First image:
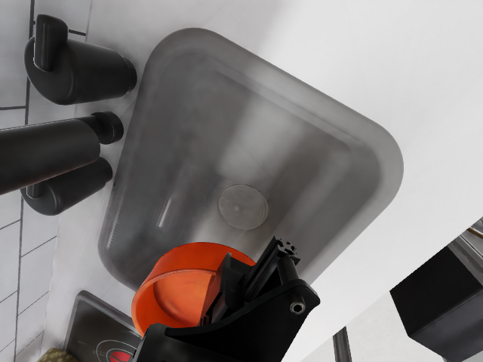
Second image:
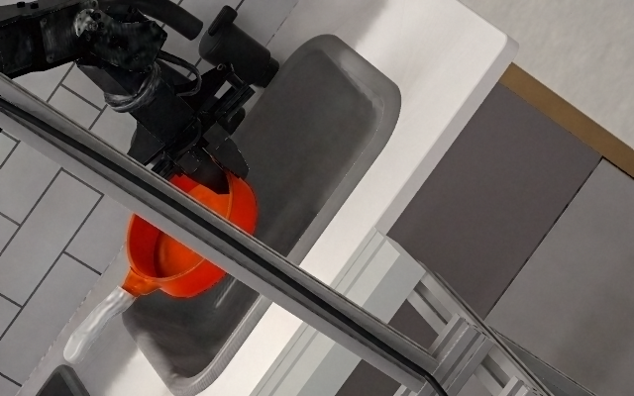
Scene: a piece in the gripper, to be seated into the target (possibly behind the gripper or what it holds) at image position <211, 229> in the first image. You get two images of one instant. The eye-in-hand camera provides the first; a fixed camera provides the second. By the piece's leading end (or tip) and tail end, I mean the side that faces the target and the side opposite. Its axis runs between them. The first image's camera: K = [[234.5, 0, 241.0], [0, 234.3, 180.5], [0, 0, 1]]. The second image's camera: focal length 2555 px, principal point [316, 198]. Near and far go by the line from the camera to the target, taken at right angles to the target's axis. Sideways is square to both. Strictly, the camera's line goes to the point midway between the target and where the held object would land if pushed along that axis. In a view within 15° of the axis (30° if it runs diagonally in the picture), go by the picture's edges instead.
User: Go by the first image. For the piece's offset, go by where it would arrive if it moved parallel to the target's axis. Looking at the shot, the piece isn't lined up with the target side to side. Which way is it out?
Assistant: Right

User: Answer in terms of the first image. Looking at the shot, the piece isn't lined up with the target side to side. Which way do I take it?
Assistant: Left

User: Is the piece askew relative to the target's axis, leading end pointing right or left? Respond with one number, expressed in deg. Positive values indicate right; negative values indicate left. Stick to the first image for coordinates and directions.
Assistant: -12

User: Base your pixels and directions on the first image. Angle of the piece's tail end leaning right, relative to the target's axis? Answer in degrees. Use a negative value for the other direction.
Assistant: 12

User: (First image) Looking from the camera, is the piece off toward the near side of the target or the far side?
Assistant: Far side
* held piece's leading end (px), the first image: [207, 289]
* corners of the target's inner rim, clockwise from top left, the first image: [166, 27], [408, 164], [238, 348], [99, 265]
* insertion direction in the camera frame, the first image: [0.24, -0.37, 0.90]
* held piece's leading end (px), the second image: [203, 236]
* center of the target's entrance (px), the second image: [250, 207]
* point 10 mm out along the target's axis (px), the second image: [238, 199]
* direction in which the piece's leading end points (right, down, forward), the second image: [0.61, 0.46, 0.65]
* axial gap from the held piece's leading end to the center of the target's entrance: 25.4 mm
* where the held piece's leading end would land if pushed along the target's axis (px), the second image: [233, 254]
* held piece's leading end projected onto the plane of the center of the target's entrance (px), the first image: [218, 265]

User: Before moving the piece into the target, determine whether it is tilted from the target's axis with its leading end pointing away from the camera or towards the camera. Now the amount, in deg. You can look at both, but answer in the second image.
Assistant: away, 13°
